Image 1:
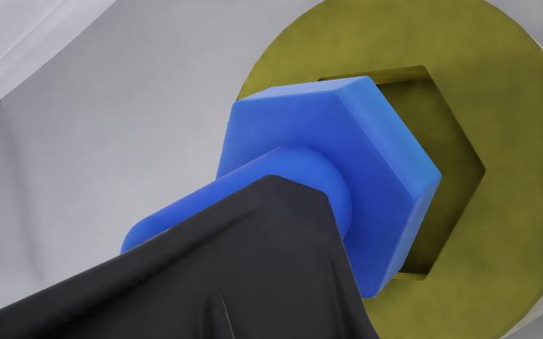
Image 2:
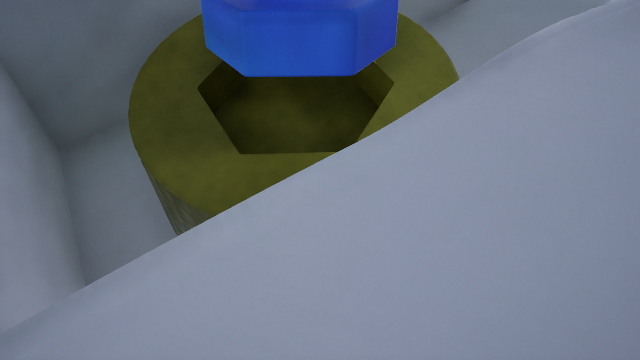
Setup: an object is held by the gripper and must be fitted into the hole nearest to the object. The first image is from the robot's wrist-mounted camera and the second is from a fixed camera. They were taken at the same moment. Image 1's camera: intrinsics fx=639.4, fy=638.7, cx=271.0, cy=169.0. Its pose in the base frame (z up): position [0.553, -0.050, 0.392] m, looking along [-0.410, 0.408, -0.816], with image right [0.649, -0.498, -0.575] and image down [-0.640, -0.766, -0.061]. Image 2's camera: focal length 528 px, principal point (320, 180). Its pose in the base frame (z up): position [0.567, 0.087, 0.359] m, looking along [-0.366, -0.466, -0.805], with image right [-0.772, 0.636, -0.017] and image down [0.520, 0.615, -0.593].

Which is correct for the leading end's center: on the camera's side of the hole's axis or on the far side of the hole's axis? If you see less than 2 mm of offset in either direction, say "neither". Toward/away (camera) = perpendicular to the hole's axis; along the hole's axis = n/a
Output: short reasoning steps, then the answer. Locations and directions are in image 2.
Image 2: leading end at (300, 47), hole at (295, 85)
Image 1: leading end at (335, 176), hole at (368, 173)
Let g be the gap along the axis, d the offset away from image 2's camera, and s the offset to the right in image 2
s ≈ 2.1 mm
In image 2 it looks 9.6 mm out along the axis: 0.73 g + 0.69 d - 0.01 s = 9.6
In image 1 it looks 1.6 mm across the axis (down is positive): 0.98 d + 0.18 s = 1.6
Solving: g = 12.0 mm, d = 1.2 mm
So: neither

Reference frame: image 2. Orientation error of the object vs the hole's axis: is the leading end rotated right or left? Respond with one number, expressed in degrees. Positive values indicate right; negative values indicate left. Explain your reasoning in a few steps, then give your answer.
Leading end at (300, 47)
10 mm back along its center line: (299, 7)
If it were straight, that would be at (299, 14)
The difference has a component of 1.5 px right
At about 4.08 px/mm, that's 1.5 / 4.08 = 0.4 mm
Its tail end leans asin(0.4 / 10) = 2° that way, so its leading end points left
So: -2

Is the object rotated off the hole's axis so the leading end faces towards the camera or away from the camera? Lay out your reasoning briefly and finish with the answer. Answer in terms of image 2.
If it were straight, the object would be seen about 51° from end-on
It's seen about 72° from end-on
Its tail end leans 72 - 51 = 21° away from the camera, so its leading end points towards the camera
So: towards
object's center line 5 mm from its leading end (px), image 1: (324, 183)
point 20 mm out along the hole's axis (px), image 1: (324, 167)
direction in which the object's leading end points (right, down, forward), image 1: [0.55, -0.31, 0.77]
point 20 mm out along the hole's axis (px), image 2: (291, 25)
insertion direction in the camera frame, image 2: [0.02, 0.59, 0.81]
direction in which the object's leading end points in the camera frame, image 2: [0.01, 0.85, 0.53]
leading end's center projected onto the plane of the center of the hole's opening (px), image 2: (302, 81)
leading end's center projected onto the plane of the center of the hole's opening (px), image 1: (360, 179)
